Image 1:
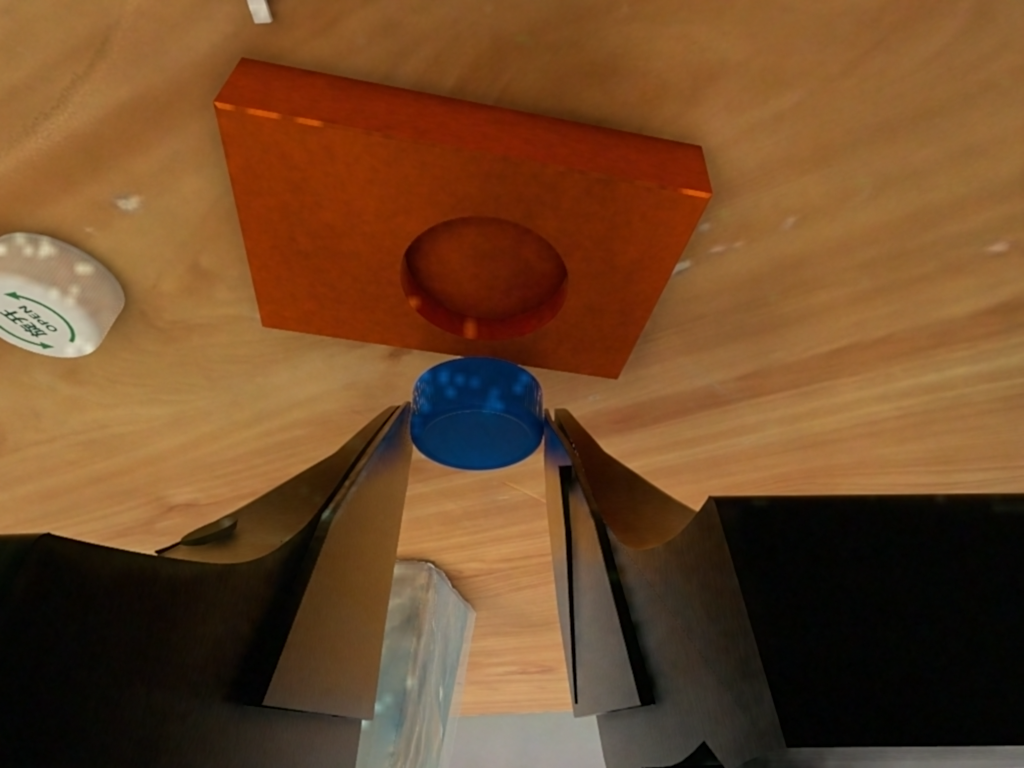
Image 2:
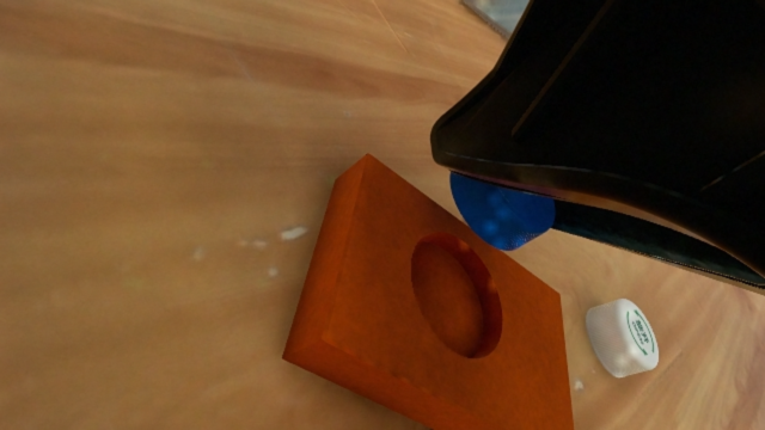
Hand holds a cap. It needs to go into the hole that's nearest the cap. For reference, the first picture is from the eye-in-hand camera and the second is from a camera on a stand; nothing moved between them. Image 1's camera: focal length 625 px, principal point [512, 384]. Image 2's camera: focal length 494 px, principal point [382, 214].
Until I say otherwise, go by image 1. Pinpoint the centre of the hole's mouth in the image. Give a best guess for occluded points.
[484, 285]
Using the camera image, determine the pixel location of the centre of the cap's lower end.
[477, 397]
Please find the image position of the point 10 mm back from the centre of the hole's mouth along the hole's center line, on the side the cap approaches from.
[480, 319]
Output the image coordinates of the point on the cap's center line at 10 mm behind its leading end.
[477, 433]
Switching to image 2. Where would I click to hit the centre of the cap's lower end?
[488, 202]
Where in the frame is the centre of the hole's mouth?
[459, 291]
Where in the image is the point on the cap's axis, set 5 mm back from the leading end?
[501, 194]
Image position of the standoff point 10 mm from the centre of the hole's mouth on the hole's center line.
[487, 279]
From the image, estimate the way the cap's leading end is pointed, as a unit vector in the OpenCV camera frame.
[-0.59, 0.46, 0.66]
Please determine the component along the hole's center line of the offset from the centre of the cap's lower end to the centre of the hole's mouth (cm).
1.25
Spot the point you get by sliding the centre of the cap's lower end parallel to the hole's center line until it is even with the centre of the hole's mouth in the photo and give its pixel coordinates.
[456, 221]
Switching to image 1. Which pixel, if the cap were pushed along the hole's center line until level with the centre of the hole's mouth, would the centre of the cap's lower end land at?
[482, 356]
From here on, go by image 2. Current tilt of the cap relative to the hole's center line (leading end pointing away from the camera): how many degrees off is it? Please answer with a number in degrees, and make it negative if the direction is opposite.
3
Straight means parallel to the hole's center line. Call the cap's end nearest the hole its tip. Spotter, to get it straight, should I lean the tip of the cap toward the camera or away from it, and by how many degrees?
Toward the camera, 3°
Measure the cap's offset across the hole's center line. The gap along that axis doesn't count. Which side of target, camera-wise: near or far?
Far.
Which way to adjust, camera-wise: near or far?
Near.
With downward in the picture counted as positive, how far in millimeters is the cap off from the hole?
-18.2 mm
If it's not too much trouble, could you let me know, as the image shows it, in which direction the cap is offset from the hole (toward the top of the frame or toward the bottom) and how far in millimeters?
Toward the top of the frame, 18.2 mm
